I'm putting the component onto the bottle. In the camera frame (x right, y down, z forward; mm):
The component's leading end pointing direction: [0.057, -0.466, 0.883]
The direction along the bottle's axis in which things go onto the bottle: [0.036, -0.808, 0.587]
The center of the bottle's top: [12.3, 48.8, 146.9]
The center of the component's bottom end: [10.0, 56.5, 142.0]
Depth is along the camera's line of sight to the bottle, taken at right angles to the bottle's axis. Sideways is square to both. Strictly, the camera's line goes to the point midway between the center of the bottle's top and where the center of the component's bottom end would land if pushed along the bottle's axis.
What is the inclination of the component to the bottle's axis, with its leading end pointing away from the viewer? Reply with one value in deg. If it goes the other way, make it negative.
26.1

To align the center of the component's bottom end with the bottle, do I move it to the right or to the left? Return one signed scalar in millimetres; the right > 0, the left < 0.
2

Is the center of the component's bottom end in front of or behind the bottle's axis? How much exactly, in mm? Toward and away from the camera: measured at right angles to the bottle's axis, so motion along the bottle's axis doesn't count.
0 mm
